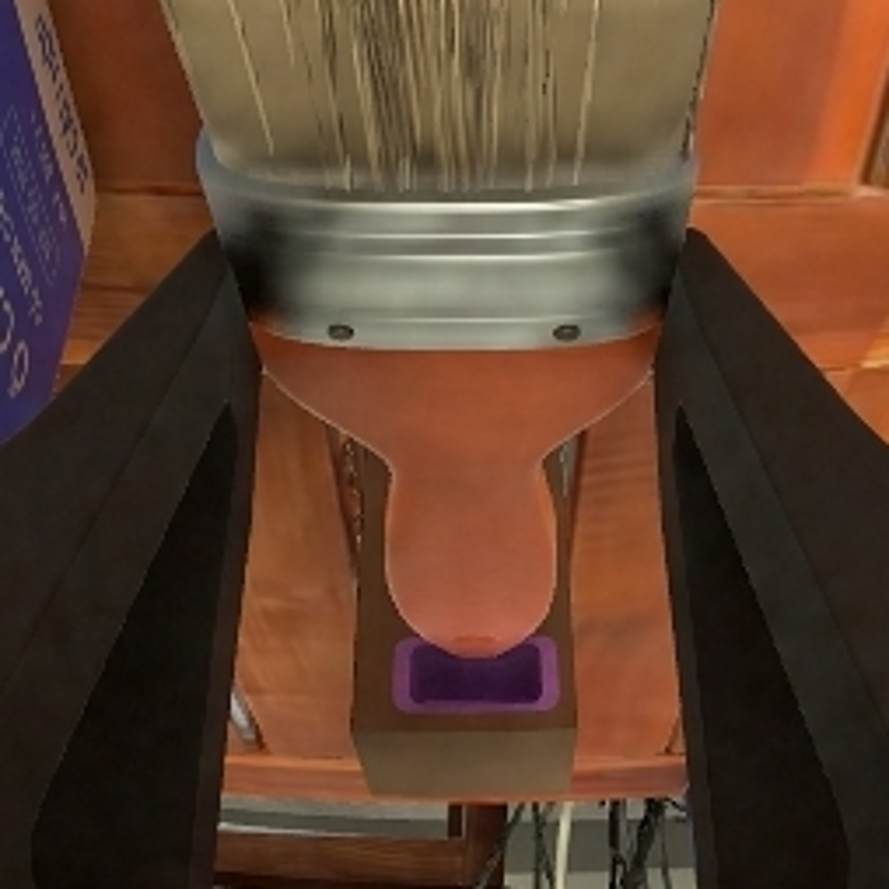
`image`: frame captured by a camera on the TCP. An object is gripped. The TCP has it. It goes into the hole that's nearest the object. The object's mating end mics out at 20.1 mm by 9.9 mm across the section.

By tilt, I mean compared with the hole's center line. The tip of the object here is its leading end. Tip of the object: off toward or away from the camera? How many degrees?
Away, 9.1°
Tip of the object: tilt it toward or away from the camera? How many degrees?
Toward, 9.1°
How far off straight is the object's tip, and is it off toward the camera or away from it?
9.1°, away from the camera
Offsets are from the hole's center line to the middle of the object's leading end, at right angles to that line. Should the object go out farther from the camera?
No
